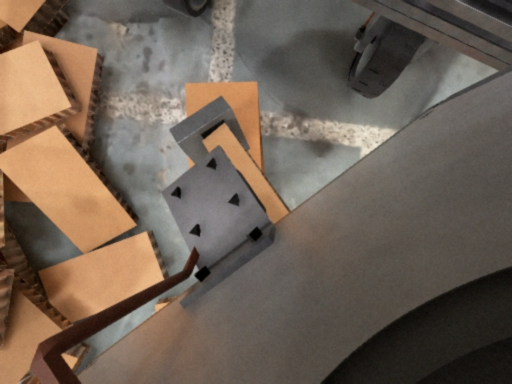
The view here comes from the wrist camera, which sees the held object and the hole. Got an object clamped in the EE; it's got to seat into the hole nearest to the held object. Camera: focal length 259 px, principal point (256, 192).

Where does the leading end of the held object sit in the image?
(221, 139)

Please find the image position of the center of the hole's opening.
(218, 135)

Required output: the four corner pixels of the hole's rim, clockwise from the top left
(200, 134), (225, 118), (234, 136), (212, 151)

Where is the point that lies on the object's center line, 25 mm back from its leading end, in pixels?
(232, 156)

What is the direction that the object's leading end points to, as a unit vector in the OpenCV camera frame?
[-0.46, -0.70, 0.55]

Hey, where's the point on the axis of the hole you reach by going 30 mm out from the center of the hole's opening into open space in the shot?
(233, 156)

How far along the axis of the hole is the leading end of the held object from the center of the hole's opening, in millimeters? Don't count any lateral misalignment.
5.8 mm

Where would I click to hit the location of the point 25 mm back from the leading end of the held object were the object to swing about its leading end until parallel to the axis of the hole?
(233, 157)

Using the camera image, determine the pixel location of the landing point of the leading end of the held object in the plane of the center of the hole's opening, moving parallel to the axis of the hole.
(218, 136)

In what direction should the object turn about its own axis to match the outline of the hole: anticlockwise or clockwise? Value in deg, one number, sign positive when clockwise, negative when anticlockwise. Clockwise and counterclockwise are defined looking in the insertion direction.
+9

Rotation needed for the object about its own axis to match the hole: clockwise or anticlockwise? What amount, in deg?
9° clockwise

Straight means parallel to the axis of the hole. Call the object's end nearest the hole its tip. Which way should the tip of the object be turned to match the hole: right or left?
Left

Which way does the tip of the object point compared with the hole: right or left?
Right

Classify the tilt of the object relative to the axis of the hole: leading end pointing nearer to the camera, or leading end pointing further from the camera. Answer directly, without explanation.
further

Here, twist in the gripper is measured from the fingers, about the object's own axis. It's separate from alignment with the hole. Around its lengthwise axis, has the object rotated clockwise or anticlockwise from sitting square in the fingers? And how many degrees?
0°

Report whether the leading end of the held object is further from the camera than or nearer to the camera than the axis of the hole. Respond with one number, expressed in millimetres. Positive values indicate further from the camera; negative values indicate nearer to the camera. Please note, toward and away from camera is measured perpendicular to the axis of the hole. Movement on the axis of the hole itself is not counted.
+0.3

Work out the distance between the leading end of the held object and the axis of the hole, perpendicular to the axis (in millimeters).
0.3
